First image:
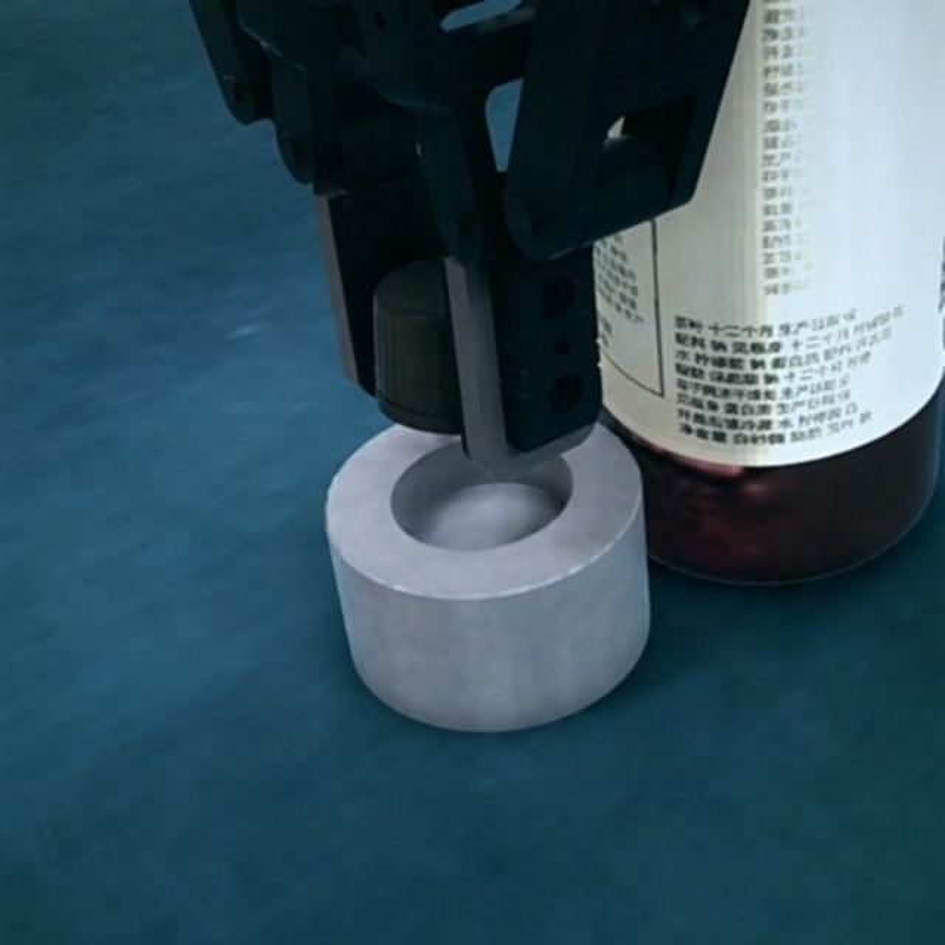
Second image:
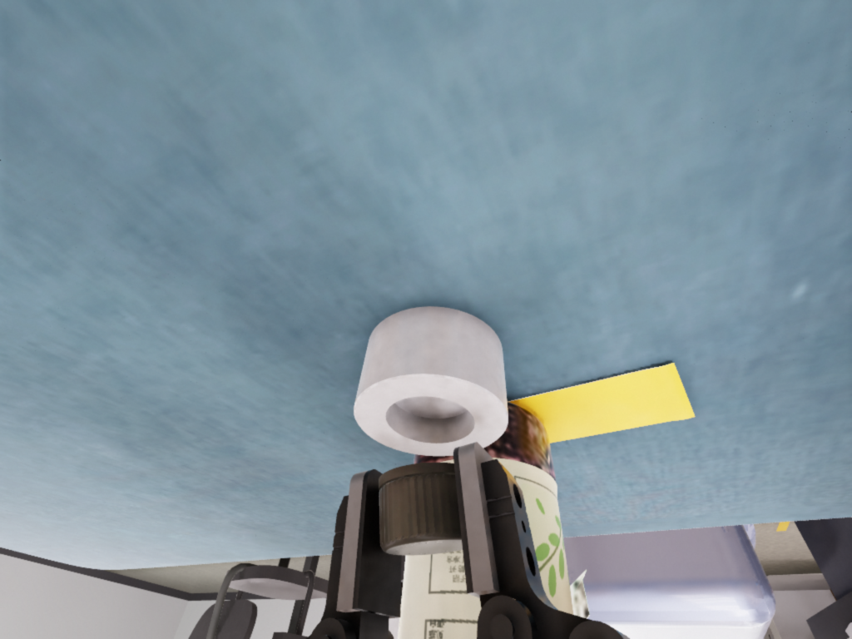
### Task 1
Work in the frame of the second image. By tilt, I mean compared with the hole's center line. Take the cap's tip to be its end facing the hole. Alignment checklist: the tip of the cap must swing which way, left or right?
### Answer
right

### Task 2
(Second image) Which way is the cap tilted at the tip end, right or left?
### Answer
Left

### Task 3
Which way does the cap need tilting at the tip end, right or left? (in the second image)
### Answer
Right

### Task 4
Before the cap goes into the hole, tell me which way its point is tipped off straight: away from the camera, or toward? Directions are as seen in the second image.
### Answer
Toward

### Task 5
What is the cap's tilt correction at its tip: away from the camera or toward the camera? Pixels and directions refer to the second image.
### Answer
The tip needs 7° away from the camera.

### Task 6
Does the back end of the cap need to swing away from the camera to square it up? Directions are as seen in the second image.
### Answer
No
